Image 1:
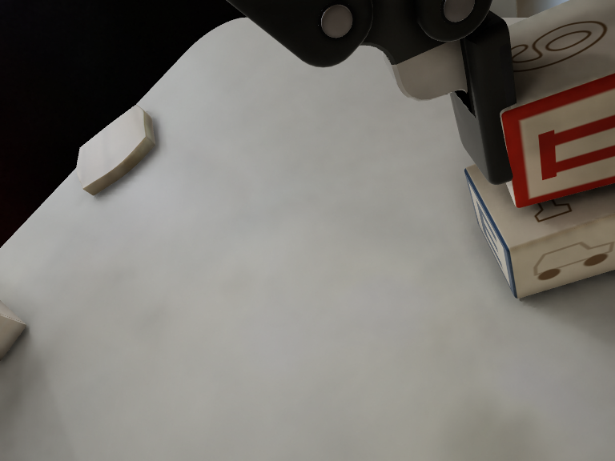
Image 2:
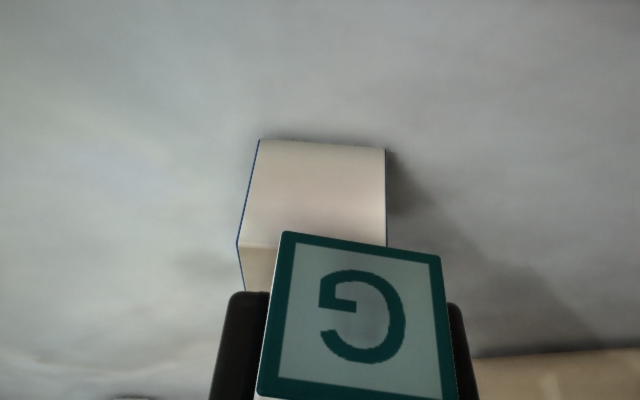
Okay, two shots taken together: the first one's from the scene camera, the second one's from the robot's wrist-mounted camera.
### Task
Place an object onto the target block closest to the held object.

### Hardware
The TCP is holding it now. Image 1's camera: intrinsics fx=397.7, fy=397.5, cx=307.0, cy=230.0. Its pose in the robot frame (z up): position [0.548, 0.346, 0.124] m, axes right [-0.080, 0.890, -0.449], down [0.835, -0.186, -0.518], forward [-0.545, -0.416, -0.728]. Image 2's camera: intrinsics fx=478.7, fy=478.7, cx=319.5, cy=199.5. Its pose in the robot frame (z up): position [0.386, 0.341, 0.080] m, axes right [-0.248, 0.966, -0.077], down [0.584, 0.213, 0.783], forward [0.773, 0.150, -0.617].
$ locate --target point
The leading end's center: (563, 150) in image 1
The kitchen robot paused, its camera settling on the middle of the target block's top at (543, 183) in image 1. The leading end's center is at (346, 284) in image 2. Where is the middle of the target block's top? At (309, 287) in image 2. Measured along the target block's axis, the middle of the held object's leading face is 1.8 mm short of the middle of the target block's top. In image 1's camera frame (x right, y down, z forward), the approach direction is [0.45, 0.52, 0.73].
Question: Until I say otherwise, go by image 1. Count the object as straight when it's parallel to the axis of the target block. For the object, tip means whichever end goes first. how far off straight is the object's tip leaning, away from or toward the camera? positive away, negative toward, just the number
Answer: -5°
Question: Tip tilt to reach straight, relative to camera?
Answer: 5° away from the camera.
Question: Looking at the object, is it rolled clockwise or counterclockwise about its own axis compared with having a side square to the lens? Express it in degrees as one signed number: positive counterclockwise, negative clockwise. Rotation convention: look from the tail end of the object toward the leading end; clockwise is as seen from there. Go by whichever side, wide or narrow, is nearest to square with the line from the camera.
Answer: 17
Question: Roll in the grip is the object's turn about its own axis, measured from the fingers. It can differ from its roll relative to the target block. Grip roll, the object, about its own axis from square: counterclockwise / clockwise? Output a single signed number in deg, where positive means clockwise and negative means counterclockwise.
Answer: 8
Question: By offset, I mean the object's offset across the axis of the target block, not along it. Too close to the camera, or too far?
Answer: Too far.
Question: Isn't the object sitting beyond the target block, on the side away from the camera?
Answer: Yes
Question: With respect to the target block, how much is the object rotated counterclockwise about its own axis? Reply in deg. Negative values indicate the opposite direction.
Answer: -7
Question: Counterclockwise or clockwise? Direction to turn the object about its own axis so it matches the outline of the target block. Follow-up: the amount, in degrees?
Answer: counterclockwise, 7 degrees
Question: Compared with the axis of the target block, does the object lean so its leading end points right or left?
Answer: right
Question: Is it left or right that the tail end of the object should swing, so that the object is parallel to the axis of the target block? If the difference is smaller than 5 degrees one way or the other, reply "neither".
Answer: neither
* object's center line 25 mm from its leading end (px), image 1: (560, 64)
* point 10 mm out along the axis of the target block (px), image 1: (542, 157)
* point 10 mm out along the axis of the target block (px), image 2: (305, 331)
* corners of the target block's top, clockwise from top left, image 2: (233, 244), (389, 257), (371, 322), (246, 311)
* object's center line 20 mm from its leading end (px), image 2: (342, 380)
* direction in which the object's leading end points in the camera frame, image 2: [0.07, -0.73, 0.68]
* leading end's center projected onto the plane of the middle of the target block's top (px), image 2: (346, 277)
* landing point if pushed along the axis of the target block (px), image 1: (563, 154)
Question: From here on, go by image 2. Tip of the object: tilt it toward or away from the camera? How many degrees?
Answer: Toward, 5°
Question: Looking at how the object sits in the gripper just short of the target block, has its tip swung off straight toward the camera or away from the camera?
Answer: Its tip has swung 5° away from the camera.
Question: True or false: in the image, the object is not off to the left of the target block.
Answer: True
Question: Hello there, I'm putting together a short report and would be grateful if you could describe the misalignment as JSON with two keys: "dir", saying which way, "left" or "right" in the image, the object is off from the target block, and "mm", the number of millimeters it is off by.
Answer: {"dir": "right", "mm": 8}
